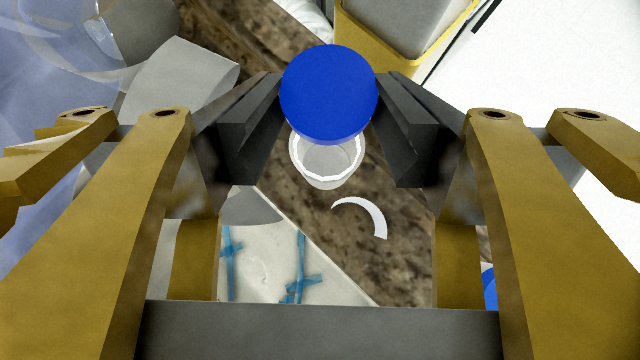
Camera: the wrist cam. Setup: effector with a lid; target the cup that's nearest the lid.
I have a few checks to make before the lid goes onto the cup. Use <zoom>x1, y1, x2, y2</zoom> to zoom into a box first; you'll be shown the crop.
<zoom>210, 10, 420, 220</zoom>
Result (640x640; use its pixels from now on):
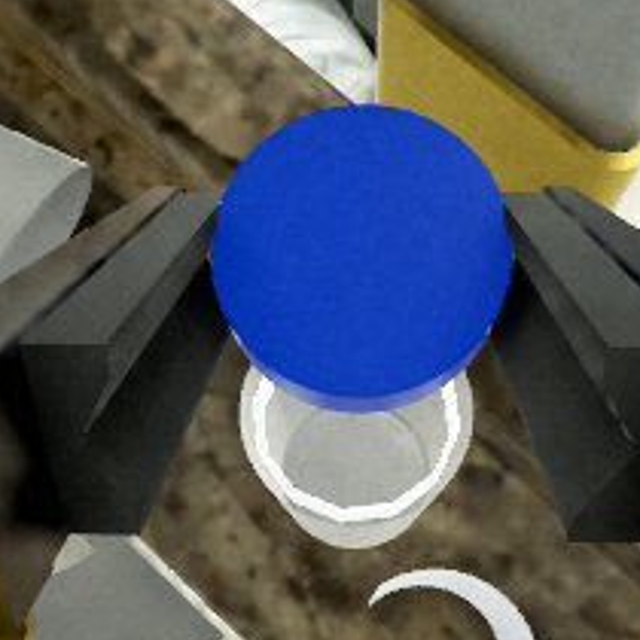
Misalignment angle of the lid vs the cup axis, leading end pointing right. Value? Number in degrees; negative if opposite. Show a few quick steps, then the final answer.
Leading end at (360, 275)
10 mm back along its center line: (360, 247)
If it were straight, that would be at (361, 242)
The difference has a component of 0.7 px left
At about 6.71 px/mm, that's 0.7 / 6.71 = 0.1 mm
Its upper end leans asin(0.1 / 10) = 1° that way, so its leading end points right
Answer: 1
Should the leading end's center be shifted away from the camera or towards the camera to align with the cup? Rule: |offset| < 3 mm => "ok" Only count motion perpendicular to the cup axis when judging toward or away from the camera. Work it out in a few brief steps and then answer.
Leading end at (360, 275), cup at (355, 413)
Gap along the axis ≈ 23.2 mm
Pushed straight on, it lands at (359, 332)
Its miss has a component of 81.1 px away from the camera
Scale that way ≈ 5.0 px/mm
Offset = 81.1 / 5.0 = 16.2 mm
Answer: towards
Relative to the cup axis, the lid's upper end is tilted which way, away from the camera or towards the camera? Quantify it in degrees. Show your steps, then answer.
Leading end at (360, 275)
10 mm back along its center line: (360, 247)
If it were straight, that would be at (361, 242)
The difference has a component of 4.9 px towards the camera
At about 6.24 px/mm, that's 4.9 / 6.24 = 0.8 mm
Its upper end leans asin(0.8 / 10) = 5° that way, so its leading end points away from the camera
Answer: 5° towards
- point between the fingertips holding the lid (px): (360, 254)
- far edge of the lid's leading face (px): (363, 140)
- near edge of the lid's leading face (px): (357, 413)
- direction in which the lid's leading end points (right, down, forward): [0.03, 0.08, 1.00]
